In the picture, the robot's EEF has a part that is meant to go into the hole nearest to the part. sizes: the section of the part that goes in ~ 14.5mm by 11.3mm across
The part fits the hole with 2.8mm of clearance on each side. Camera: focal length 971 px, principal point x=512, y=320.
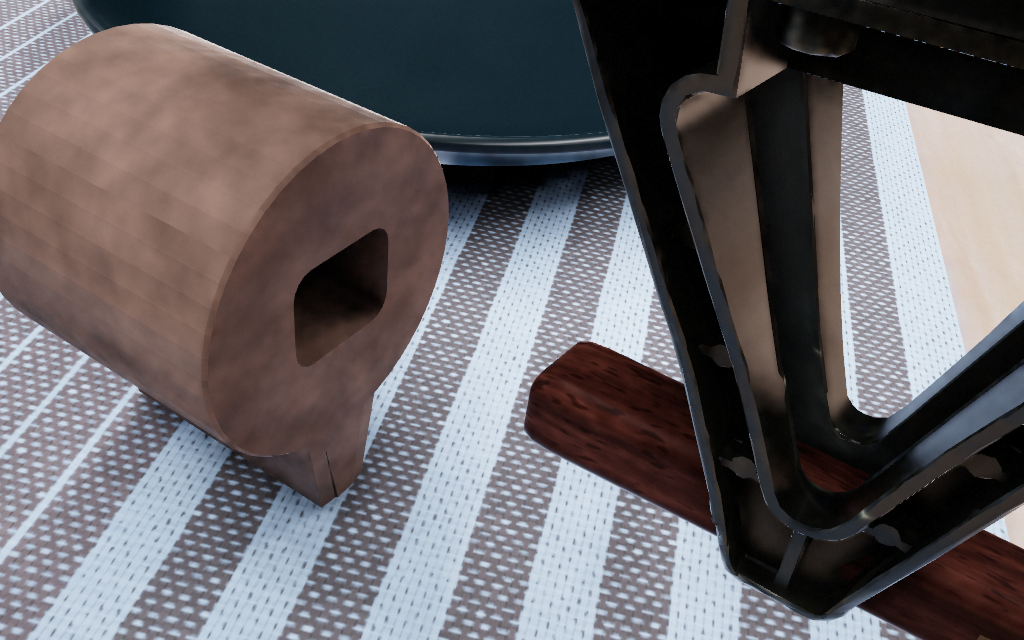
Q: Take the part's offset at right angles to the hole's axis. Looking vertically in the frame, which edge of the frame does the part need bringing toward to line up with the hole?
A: The bottom edge
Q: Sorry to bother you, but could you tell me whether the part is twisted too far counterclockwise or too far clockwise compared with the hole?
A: Clockwise
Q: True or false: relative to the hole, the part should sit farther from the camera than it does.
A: False
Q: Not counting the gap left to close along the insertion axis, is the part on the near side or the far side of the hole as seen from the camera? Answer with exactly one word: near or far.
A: far
